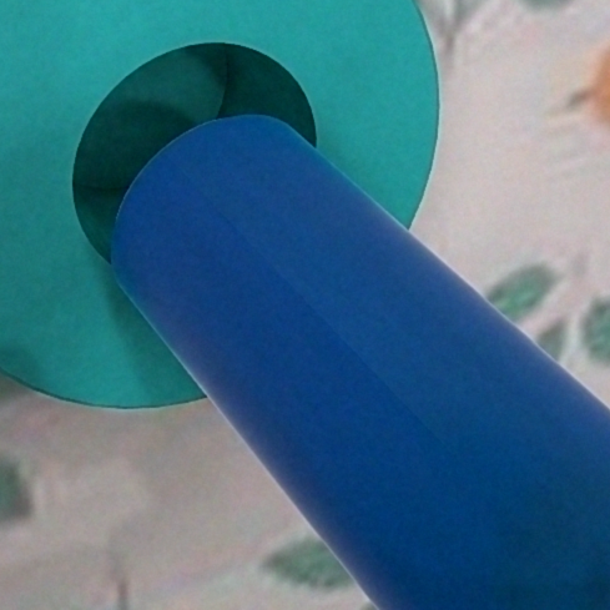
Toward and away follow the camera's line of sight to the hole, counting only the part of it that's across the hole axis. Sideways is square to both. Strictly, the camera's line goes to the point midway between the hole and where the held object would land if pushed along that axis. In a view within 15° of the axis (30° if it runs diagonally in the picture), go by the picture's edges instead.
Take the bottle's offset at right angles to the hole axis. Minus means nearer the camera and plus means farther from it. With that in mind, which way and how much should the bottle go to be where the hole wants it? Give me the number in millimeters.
-1.0 mm

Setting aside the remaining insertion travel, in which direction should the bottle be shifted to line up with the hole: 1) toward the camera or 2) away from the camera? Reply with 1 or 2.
1

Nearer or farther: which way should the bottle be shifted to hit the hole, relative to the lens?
Nearer

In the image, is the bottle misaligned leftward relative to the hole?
Yes

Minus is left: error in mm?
-3.2 mm

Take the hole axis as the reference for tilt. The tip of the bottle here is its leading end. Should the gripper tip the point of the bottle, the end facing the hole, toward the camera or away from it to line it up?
Away from it
